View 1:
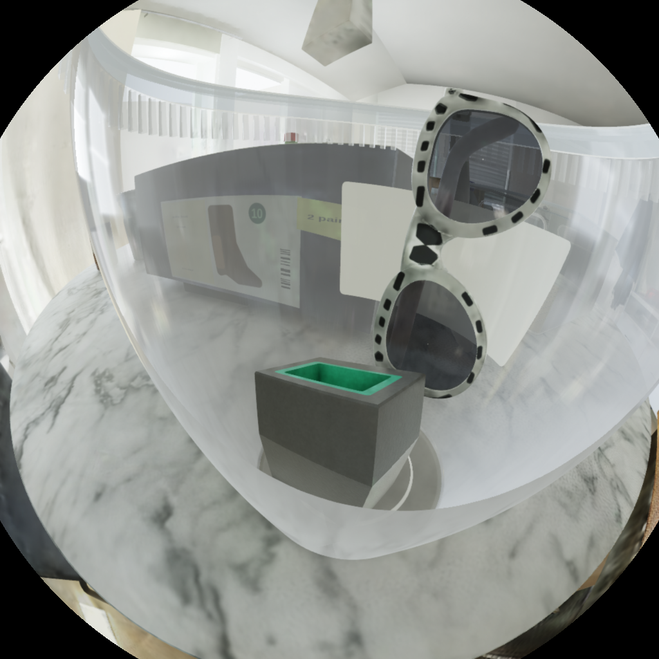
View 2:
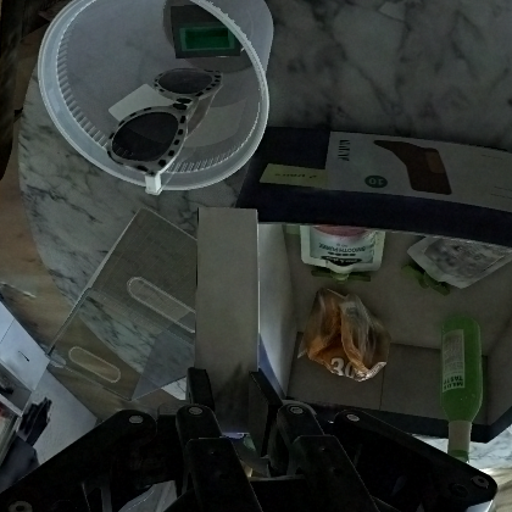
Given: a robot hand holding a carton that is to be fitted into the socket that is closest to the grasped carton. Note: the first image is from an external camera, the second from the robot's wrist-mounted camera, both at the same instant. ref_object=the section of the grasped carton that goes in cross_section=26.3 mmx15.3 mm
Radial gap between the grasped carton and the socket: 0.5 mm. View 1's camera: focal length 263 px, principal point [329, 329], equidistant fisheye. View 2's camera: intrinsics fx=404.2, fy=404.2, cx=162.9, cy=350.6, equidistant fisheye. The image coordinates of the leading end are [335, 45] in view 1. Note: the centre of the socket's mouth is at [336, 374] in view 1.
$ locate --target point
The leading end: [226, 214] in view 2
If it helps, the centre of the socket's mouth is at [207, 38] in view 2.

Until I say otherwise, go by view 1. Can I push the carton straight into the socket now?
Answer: Not yet. Swing the carton's tail end 5 deg to the left, pivoting on its leading end. Turn it 3 deg anticlockwise, as seen from its tail end. Then slide it straight in.
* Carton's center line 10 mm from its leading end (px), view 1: [337, 35]
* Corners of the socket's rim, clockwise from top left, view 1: [283, 372], [319, 363], [392, 376], [362, 391]
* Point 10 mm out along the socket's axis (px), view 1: [337, 340]
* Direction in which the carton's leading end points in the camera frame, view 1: [-0.09, 0.99, 0.08]
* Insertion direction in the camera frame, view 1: [-0.01, 1.00, 0.09]
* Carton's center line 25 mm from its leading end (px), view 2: [226, 266]
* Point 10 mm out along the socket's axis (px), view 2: [208, 47]
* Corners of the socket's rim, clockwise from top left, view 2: [184, 29], [230, 28], [229, 47], [186, 49]
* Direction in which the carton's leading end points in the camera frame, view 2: [0.03, -1.00, 0.08]
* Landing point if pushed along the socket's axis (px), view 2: [207, 37]
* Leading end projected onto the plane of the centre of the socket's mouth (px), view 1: [335, 375]
